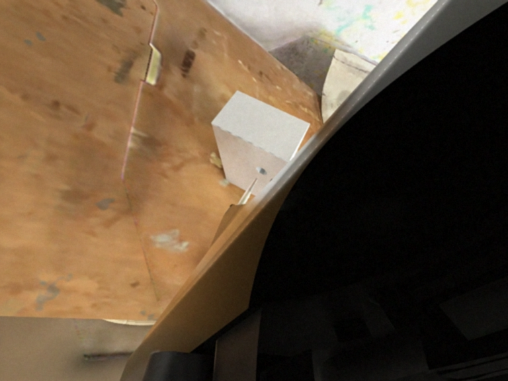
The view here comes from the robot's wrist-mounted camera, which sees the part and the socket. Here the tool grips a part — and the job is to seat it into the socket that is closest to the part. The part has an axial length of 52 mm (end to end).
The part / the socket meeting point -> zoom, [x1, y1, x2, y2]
[200, 120, 300, 220]
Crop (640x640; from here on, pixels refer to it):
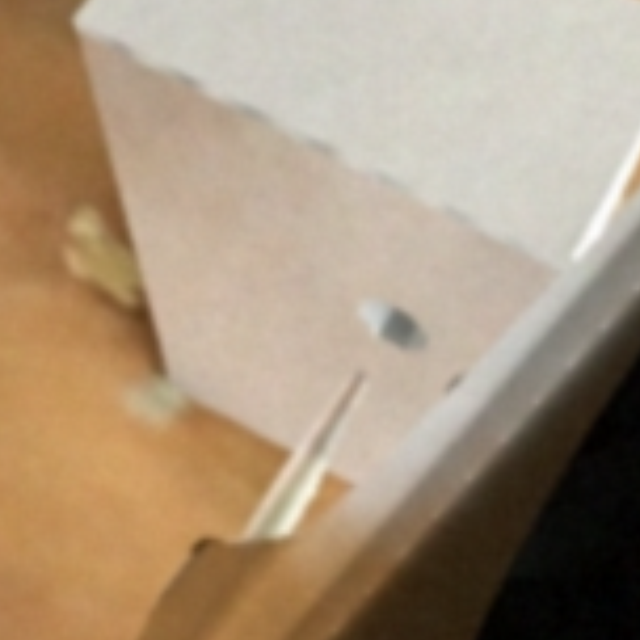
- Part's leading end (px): (363, 371)
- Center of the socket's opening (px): (393, 326)
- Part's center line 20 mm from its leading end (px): (277, 516)
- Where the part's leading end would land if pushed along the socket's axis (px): (394, 320)
